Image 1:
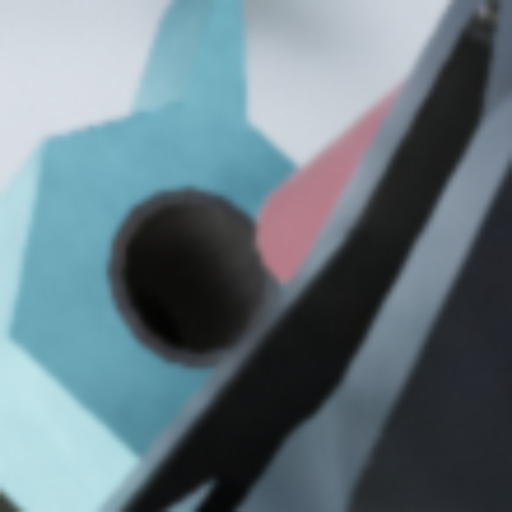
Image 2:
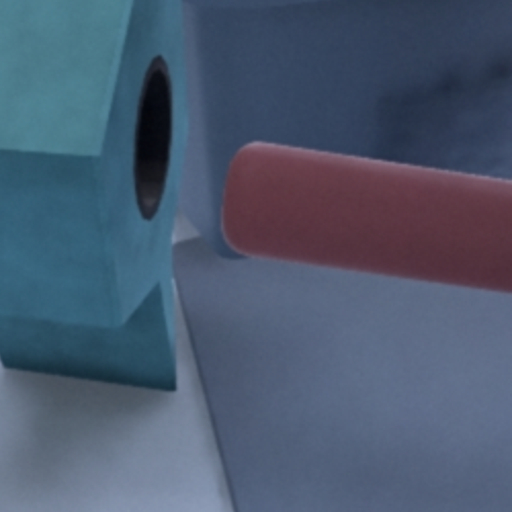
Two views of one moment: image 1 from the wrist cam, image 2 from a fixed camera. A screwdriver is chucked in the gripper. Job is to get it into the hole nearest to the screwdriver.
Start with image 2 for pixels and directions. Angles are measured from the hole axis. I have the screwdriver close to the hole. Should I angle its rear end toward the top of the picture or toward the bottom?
Top
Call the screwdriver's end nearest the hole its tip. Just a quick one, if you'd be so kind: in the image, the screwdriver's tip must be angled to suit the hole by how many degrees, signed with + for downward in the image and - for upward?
+4°
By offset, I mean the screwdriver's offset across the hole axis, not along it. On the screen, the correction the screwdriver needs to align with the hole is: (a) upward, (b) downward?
(a) upward
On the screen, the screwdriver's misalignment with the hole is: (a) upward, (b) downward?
(b) downward
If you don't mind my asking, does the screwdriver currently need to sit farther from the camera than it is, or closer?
farther
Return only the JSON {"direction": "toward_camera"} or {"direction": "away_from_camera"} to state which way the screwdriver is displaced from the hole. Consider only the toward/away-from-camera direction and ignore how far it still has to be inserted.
{"direction": "toward_camera"}
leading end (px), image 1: (298,247)
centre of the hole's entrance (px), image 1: (195,276)
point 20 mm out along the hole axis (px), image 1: (270,202)
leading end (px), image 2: (226,194)
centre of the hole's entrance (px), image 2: (155,137)
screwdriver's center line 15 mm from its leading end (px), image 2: (374,217)
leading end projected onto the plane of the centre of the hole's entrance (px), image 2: (140,187)
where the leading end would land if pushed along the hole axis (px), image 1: (262,279)
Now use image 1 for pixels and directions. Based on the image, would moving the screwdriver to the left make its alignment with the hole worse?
No
